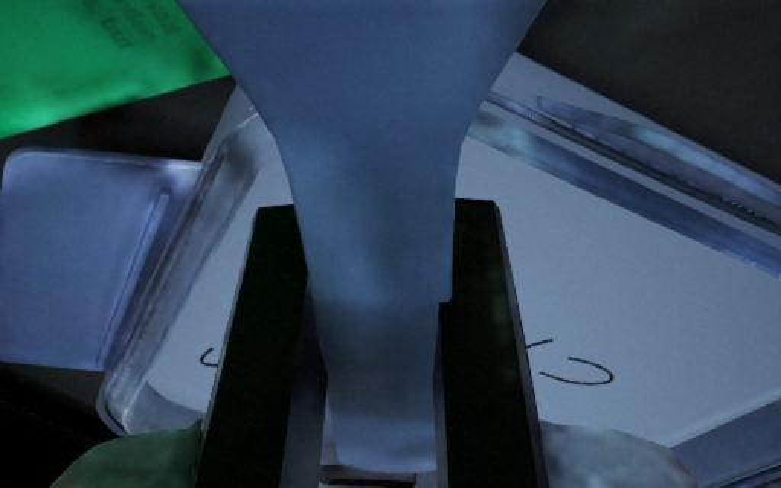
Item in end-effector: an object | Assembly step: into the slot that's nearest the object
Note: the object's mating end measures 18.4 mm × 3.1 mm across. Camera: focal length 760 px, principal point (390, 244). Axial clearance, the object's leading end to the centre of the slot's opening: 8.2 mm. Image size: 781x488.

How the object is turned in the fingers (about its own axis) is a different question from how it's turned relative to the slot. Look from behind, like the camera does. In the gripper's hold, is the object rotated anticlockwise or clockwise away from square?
It's rotated clockwise by 3.8 degrees.
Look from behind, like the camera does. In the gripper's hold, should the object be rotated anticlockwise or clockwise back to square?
It should be rotated anticlockwise by 3.8 degrees.
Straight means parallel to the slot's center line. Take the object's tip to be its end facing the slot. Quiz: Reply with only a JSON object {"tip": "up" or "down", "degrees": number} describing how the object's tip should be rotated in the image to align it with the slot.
{"tip": "up", "degrees": 4.9}
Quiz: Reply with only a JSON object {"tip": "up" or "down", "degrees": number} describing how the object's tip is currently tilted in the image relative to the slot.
{"tip": "down", "degrees": 4.9}
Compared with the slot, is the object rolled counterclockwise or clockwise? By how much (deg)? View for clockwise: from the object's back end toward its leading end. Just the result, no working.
clockwise, 1.2°
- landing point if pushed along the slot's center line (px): (391, 471)
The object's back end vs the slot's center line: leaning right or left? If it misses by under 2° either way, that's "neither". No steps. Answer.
neither
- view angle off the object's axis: 12.1°
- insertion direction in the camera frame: [0.01, 0.40, 0.92]
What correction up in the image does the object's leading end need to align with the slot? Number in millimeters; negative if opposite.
-0.8
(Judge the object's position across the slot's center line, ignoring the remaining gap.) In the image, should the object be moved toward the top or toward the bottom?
Bottom
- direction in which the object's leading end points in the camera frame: [0.02, 0.47, 0.88]
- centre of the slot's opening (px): (367, 475)
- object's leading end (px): (391, 466)
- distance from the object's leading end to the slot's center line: 4.8 mm
